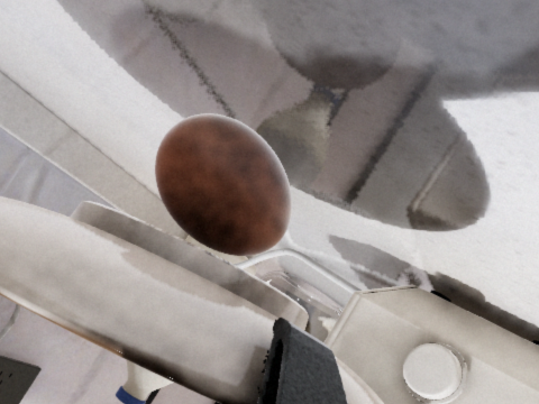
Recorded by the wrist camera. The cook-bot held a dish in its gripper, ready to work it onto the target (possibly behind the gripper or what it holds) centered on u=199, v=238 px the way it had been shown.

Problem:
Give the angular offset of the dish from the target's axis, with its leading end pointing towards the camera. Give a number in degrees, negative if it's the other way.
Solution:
-3
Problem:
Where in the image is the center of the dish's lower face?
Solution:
(197, 260)
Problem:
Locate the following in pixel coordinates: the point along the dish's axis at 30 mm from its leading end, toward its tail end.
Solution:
(158, 337)
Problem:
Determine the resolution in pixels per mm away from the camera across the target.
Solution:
0.2
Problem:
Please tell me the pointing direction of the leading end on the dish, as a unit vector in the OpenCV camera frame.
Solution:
[0.45, -0.89, 0.07]
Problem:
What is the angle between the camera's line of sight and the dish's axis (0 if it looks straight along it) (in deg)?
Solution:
85°
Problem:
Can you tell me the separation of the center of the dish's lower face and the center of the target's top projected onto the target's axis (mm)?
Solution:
7.3 mm
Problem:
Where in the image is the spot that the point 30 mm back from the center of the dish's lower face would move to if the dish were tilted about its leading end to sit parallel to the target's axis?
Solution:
(151, 332)
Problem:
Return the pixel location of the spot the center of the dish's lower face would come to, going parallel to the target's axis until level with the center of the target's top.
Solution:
(208, 242)
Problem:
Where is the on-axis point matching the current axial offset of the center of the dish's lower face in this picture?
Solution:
(188, 255)
